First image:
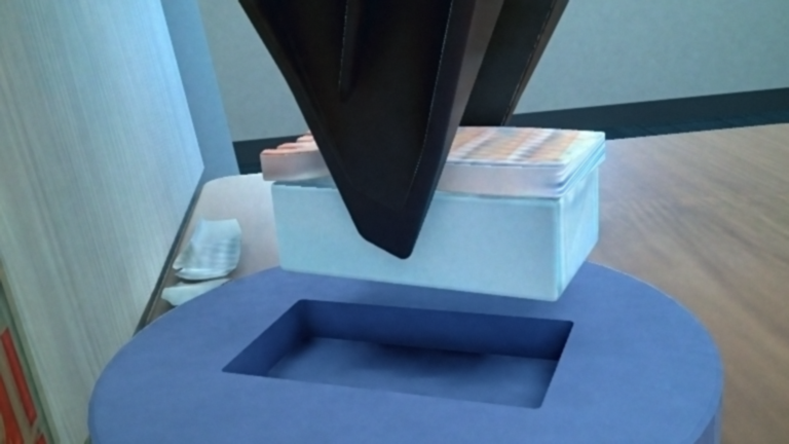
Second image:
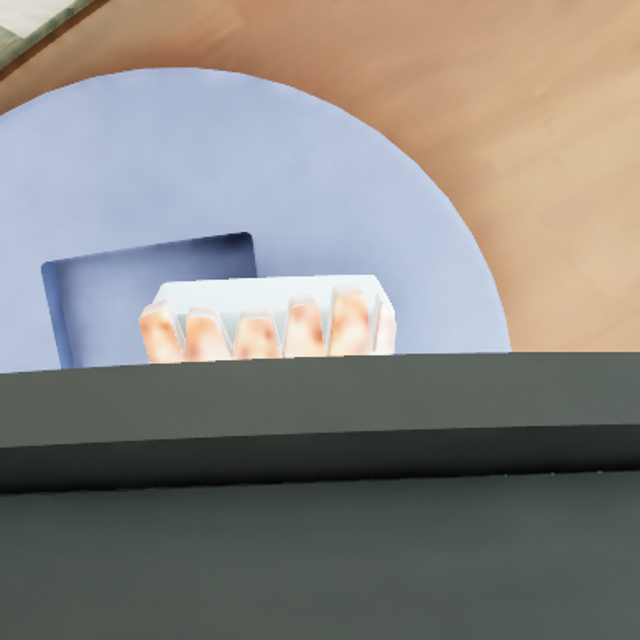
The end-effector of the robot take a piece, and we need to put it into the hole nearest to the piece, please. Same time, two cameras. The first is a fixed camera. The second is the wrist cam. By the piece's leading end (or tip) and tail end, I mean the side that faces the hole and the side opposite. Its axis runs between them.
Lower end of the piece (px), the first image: [439, 257]
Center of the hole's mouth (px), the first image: [401, 345]
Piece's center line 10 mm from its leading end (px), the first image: [437, 217]
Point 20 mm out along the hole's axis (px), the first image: [394, 262]
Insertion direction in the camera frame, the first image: [0.08, 0.95, 0.31]
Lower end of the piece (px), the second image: [275, 457]
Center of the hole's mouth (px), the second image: [173, 422]
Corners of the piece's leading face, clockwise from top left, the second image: [160, 281], [376, 272], [372, 605], [190, 613]
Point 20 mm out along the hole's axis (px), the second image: [164, 465]
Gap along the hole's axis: 14 mm
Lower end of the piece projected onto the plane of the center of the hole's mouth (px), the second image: [273, 427]
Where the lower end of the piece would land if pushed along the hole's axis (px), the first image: [443, 311]

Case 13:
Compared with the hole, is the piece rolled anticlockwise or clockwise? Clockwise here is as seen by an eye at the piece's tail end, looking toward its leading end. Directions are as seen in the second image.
Clockwise

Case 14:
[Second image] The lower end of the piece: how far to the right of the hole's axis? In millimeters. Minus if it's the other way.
+20

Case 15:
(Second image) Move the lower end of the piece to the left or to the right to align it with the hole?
Left
